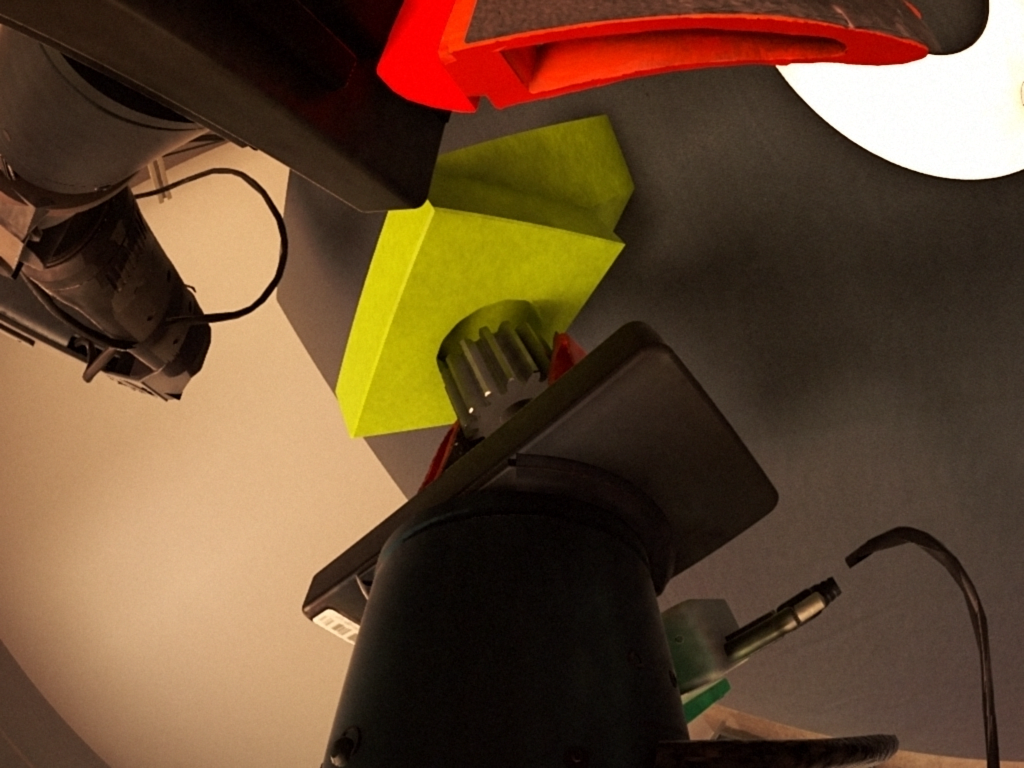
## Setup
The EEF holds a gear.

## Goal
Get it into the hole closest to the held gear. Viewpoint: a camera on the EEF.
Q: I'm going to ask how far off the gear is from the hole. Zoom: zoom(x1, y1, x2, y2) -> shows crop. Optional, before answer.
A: zoom(400, 250, 600, 450)
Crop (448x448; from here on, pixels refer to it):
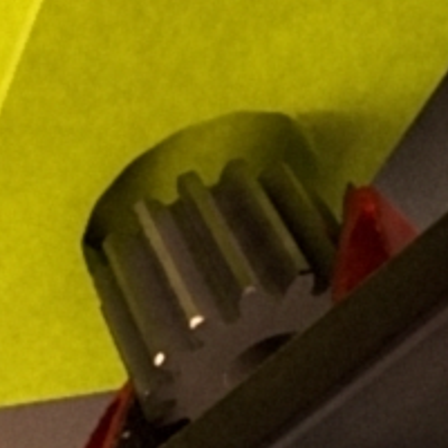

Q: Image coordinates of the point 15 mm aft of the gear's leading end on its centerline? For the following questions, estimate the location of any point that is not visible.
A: (243, 315)

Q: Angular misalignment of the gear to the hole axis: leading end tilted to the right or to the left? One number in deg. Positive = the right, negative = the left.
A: 2

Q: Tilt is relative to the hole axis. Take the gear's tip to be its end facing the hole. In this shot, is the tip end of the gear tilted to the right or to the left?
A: It's tilted to the right.

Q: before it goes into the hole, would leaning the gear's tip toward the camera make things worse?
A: no

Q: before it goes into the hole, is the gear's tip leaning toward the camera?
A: no

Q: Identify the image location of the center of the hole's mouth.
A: (204, 209)

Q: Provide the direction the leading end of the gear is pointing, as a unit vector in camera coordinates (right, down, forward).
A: [-0.39, -0.73, 0.56]

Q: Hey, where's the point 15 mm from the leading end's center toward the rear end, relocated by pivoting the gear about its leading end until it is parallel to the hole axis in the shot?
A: (249, 317)

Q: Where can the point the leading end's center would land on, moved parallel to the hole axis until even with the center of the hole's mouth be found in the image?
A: (189, 216)

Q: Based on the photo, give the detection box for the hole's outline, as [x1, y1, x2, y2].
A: [81, 111, 319, 295]

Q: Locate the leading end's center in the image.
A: (209, 251)

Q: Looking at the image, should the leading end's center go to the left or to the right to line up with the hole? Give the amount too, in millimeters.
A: 3 mm right

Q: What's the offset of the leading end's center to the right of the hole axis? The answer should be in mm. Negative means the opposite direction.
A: -3

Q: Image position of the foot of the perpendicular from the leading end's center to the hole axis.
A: (225, 244)
